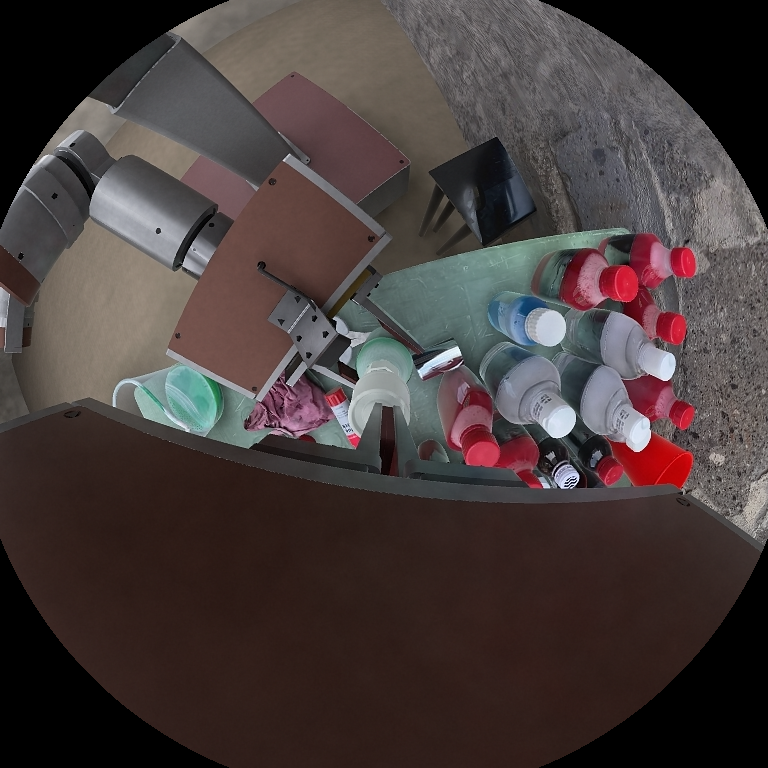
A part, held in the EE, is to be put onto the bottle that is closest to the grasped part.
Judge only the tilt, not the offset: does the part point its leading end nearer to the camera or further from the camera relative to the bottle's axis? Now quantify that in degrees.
1 degree nearer
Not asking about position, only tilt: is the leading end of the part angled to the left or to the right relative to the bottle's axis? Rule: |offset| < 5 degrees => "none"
none
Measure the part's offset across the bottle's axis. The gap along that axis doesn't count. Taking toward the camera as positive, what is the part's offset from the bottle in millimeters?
4.1 mm
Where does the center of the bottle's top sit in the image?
[380, 385]
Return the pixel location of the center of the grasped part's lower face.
[381, 396]
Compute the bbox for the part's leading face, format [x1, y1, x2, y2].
[353, 369, 409, 421]
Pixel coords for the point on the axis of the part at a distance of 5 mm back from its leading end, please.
[380, 400]
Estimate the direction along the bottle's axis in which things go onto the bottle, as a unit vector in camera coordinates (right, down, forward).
[0.05, -0.33, 0.94]
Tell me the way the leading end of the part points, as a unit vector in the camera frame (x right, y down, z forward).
[0.04, -0.35, 0.94]
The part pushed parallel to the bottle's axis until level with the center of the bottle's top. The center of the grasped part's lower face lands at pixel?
[384, 379]
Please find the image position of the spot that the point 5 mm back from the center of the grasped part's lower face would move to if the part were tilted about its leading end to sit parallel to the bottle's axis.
[380, 399]
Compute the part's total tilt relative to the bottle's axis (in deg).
1
